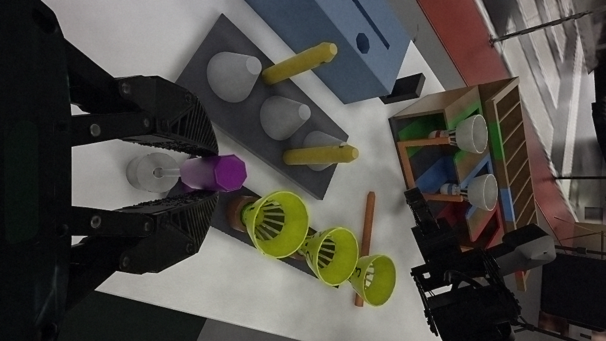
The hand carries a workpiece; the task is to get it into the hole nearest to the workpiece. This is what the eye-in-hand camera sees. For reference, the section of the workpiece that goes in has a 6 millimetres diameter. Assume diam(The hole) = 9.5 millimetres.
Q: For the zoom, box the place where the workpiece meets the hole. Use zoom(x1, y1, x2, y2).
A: zoom(110, 130, 210, 230)
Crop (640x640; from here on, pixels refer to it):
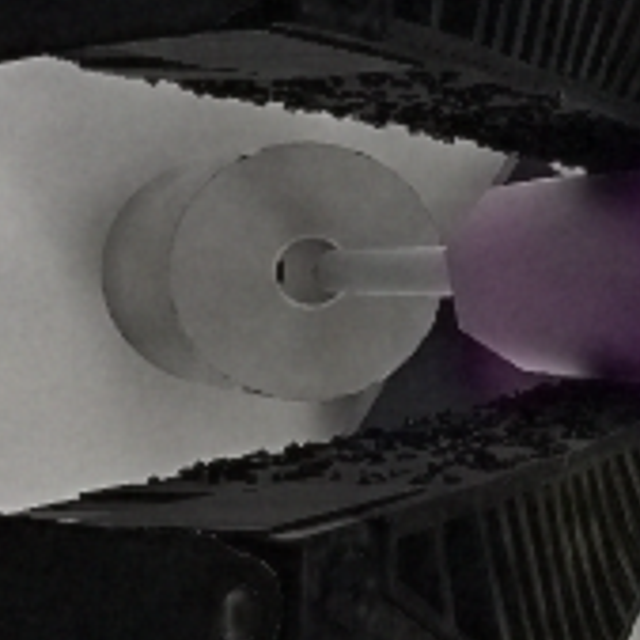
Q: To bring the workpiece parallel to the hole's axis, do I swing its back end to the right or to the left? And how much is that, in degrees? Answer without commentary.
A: right, 1°
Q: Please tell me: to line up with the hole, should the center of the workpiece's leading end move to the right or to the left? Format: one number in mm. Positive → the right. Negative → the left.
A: -2
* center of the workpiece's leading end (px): (332, 271)
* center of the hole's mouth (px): (312, 271)
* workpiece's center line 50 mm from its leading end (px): (445, 271)
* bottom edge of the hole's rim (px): (312, 305)
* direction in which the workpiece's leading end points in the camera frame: [-0.63, 0.00, 0.78]
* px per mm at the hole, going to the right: 7.5
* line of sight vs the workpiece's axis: 15°
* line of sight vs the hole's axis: 15°
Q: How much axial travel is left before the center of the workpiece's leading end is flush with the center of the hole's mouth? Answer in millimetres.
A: Hard to tell from nearly end-on: about 0 to 31 mm. A look from the side would settle it.
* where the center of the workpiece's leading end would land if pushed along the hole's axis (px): (323, 271)
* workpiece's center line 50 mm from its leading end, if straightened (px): (449, 272)
